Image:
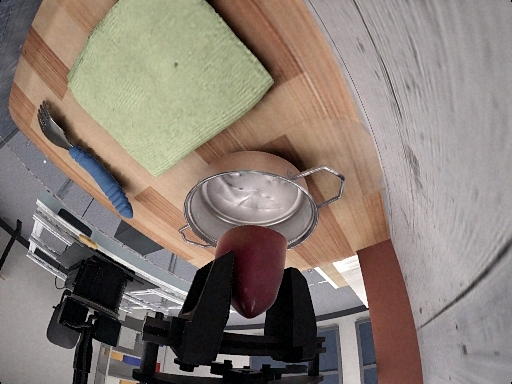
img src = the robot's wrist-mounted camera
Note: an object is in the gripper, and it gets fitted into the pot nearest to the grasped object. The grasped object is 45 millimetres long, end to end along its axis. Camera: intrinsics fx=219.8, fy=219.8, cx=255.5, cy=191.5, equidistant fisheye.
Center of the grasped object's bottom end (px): (251, 244)
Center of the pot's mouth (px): (249, 223)
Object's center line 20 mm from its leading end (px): (251, 276)
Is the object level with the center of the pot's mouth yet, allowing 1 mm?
No
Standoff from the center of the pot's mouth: 27 mm
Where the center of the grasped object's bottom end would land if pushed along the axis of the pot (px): (253, 209)
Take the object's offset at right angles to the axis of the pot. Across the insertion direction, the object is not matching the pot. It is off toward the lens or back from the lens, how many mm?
Toward the lens, 16 mm.
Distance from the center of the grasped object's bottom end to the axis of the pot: 16 mm
